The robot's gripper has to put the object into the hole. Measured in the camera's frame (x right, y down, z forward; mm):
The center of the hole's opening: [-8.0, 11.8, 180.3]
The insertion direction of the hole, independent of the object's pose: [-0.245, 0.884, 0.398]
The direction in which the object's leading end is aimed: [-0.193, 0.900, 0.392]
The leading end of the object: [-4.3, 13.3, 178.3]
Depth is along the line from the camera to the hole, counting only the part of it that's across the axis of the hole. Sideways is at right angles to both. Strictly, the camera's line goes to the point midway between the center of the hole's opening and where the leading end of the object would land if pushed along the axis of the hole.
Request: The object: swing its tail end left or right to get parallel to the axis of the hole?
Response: Right
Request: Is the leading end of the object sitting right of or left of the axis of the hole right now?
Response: Right
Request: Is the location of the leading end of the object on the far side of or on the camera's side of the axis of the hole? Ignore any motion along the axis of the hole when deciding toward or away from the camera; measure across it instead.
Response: Camera's side
